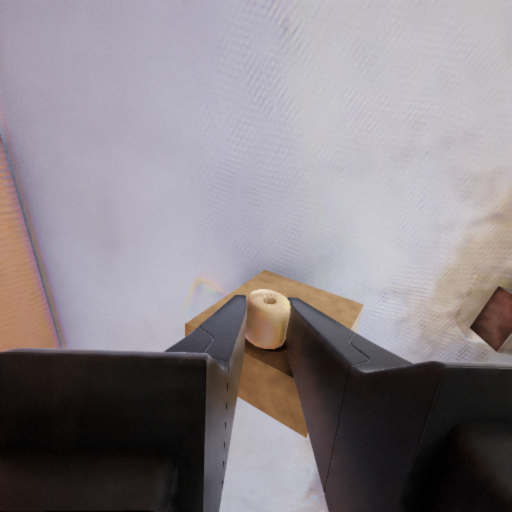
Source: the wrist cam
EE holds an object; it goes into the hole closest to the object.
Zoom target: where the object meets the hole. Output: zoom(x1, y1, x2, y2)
zoom(200, 270, 350, 420)
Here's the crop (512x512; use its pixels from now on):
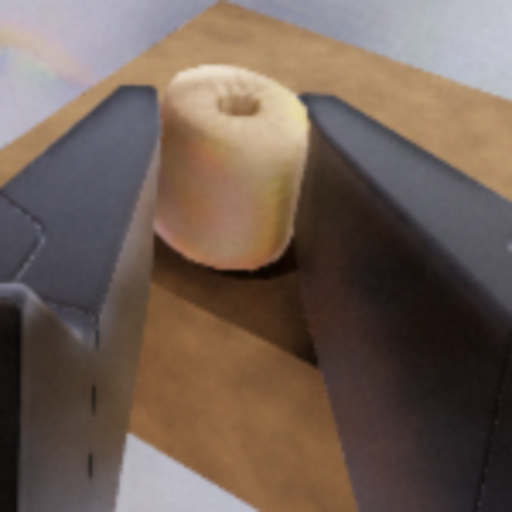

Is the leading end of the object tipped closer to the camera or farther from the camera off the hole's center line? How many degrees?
16 degrees farther

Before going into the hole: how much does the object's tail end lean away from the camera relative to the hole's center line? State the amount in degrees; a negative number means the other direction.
-16

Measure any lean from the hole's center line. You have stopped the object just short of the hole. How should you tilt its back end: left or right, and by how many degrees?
Left, 2°

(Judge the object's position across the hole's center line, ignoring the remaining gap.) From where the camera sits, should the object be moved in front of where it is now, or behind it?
behind

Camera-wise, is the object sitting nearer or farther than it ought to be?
nearer

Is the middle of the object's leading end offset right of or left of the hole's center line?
left

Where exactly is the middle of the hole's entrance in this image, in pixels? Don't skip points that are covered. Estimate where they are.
(231, 236)

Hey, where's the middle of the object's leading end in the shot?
(217, 220)

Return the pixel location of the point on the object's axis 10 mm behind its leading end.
(226, 164)

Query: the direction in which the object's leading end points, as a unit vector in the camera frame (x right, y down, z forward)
[-0.08, 0.76, 0.64]

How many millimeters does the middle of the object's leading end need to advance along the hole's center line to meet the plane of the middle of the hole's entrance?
4 mm

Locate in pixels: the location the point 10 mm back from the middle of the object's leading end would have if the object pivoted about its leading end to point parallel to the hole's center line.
(226, 145)

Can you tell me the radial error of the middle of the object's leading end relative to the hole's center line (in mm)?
3
